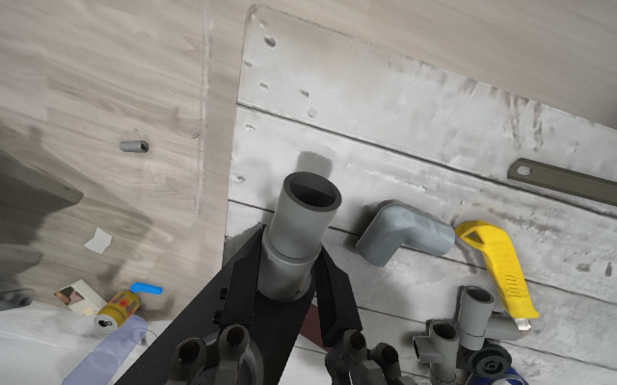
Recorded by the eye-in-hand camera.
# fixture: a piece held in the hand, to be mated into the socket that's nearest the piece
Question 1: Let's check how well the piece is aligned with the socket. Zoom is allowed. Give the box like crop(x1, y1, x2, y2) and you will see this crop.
crop(160, 140, 400, 380)
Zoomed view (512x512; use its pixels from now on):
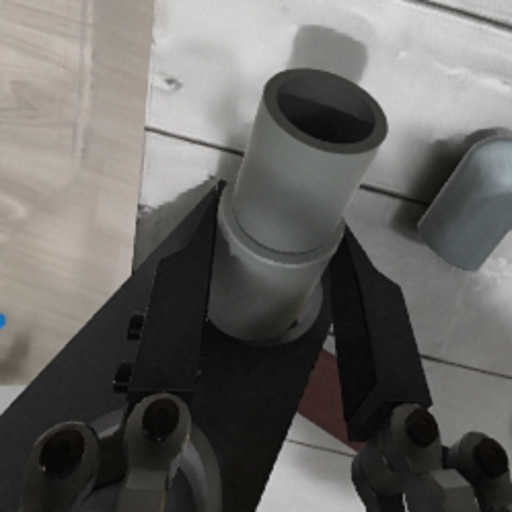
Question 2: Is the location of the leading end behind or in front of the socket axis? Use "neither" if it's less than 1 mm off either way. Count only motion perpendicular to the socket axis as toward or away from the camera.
In front
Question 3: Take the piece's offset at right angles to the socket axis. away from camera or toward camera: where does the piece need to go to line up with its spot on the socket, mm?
away from camera, 6 mm
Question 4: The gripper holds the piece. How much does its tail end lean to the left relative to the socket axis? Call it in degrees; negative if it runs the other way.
-2.4
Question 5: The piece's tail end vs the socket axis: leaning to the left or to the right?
Right
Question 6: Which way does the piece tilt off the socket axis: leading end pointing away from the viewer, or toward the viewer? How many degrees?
1.9 degrees away
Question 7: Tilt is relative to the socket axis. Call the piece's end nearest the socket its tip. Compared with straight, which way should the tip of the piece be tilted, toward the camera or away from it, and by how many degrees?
Toward the camera, 1.9°
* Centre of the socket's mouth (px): [263, 284]
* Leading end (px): [252, 286]
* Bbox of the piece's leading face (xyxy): [198, 241, 303, 341]
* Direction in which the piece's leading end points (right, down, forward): [-0.30, 0.74, 0.60]
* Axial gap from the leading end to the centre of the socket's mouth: 5 mm
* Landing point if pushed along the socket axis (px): [249, 295]
